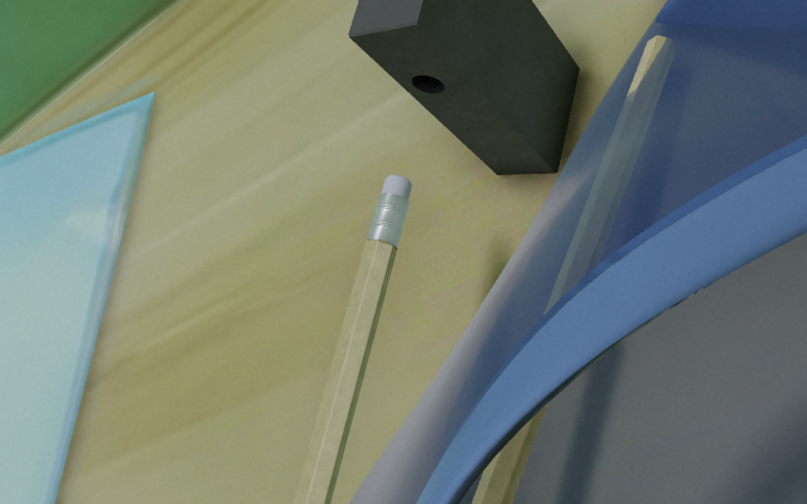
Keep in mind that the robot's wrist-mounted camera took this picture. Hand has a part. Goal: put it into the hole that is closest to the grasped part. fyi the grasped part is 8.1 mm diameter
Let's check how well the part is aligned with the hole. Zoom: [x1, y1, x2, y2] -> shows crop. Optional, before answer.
[270, 30, 590, 350]
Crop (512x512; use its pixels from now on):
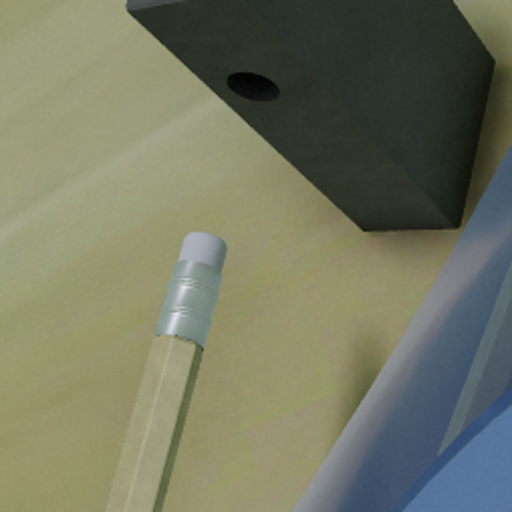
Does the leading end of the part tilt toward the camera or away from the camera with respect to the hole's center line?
Away
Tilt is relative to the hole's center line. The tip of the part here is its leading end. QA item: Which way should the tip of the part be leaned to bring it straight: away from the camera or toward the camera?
The tip should be leaned 3.7° toward the camera.
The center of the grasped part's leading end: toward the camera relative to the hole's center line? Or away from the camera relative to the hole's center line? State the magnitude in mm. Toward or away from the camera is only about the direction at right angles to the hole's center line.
Away, 5.1 mm
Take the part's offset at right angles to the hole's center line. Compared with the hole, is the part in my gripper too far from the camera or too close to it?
It's too far from the camera.
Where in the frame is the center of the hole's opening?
(253, 87)
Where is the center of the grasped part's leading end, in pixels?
(207, 240)
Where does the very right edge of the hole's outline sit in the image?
(279, 94)
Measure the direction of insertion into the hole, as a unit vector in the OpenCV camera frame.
[0.25, -0.93, 0.26]
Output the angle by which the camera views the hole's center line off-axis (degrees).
62.1 degrees
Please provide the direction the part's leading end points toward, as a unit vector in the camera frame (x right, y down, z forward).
[0.24, -0.92, 0.32]
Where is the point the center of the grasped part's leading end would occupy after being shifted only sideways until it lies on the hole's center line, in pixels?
(214, 230)
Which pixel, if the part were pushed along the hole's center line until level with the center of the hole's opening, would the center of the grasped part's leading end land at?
(245, 100)
